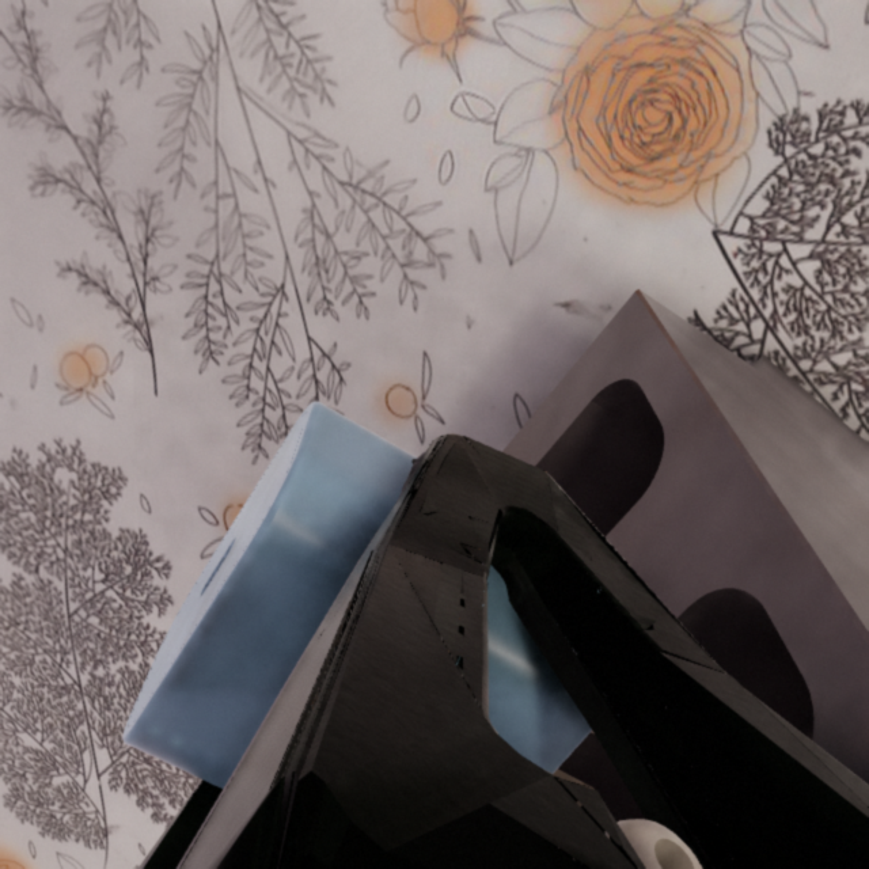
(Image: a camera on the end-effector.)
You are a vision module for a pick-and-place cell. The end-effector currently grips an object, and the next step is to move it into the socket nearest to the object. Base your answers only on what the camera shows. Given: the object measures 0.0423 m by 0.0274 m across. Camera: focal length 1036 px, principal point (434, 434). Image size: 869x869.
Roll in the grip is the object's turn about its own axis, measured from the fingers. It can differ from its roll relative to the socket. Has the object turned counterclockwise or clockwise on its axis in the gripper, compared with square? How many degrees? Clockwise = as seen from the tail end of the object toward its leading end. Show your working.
Across its leading end, its midline runs from (593, 813) to (661, 742)
Square in the fingers, that would run from (592, 809) to (662, 746)
So it's rolled about 5° counterclockwise
Final answer: 5 degrees counterclockwise
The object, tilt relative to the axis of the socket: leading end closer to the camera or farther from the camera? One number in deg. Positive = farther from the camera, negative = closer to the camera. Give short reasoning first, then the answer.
If it were straight, the object would be seen about 51° from end-on
It's seen about 61° from end-on
Its tail end leans 61 - 51 = 10° farther from the camera, so its leading end points closer to the camera
Final answer: -10
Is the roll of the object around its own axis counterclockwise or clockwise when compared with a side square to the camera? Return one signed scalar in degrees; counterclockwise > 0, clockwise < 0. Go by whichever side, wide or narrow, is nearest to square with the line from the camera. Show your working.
Across its leading end, its midline runs from (593, 813) to (661, 742)
Square to the camera, that would run from (603, 832) to (649, 726)
So it's rolled about 35° clockwise
Final answer: -35
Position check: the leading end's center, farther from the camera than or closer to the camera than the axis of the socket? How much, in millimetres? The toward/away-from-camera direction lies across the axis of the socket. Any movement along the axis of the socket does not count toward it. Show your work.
Leading end at (626, 778), socket at (653, 764)
Gap along the axis ≈ 3.1 mm
Pushed straight in, it lands at (644, 786)
Its miss has a component of 0.5 px farther from the camera
Scale that way ≈ 5.29 px/mm
Offset = 0.5 / 5.29 = 0.1 mm
Final answer: 0.1 mm farther
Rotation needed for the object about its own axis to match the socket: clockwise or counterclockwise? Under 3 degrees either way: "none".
none
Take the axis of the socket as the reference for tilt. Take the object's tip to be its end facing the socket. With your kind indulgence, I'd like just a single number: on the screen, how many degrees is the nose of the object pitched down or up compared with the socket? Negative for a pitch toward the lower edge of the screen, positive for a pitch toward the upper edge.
-3°
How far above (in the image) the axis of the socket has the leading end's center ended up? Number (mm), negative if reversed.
-3.0
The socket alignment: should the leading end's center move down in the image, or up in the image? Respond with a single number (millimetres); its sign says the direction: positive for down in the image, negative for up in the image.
-3.0
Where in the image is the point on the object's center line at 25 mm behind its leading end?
(458, 691)
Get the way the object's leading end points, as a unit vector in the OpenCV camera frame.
[0.85, 0.49, 0.21]
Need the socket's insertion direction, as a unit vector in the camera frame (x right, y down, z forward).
[0.81, 0.45, 0.37]
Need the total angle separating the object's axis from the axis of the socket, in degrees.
10
